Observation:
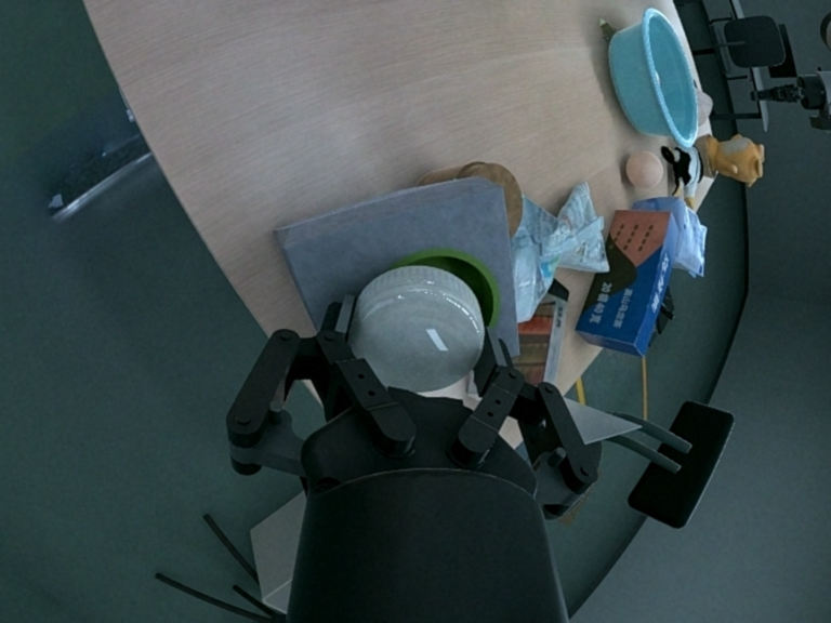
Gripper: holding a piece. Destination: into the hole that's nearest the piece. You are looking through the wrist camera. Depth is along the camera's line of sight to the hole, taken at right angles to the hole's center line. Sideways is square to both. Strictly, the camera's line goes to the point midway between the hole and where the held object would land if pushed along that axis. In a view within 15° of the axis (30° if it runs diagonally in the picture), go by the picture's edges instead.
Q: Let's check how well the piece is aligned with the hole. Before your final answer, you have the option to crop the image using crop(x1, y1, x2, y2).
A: crop(240, 130, 550, 440)
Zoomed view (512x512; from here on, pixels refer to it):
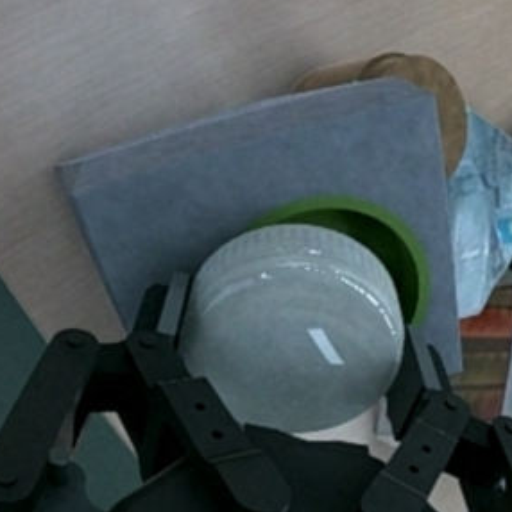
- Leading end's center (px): (293, 316)
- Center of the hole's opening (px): (321, 306)
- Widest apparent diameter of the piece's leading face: 209 px
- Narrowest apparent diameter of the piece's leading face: 169 px
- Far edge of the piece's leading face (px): (327, 388)
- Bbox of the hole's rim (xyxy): [216, 208, 418, 390]
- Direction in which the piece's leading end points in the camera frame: [0.01, -0.57, 0.82]
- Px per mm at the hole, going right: 2.8
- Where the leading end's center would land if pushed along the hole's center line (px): (286, 301)
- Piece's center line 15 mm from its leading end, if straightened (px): (303, 340)
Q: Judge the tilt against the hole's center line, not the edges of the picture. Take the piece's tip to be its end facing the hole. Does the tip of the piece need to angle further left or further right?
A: Further left
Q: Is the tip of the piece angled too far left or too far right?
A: Too far right
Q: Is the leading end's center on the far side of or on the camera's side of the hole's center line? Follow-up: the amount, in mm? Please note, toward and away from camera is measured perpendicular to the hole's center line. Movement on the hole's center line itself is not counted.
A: 7.9 mm to the camera's side
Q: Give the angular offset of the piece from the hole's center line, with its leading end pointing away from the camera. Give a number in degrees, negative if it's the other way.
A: 0
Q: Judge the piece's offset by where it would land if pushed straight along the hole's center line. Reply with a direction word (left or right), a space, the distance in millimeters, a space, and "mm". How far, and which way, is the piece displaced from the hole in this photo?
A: left 10.2 mm
